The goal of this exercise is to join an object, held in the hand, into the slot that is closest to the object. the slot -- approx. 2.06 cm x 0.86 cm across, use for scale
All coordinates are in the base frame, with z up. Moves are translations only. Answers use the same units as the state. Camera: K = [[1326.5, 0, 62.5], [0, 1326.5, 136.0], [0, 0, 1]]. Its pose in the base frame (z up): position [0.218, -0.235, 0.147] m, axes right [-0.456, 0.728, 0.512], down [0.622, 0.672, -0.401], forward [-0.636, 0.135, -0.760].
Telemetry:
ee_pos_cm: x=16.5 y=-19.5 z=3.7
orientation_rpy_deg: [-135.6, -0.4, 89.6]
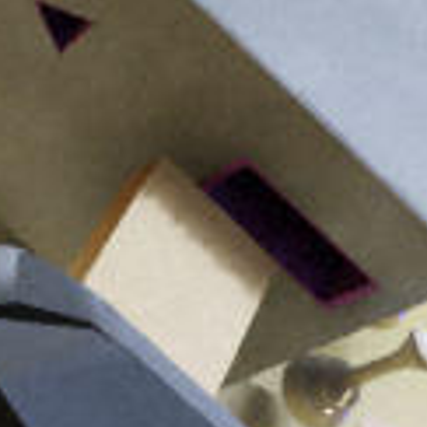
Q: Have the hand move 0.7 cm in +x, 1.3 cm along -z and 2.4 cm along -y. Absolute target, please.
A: x=17.2 y=-21.9 z=2.4
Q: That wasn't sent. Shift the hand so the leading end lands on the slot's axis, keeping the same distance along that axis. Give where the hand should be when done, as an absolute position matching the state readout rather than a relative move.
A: x=16.5 y=-18.7 z=4.2
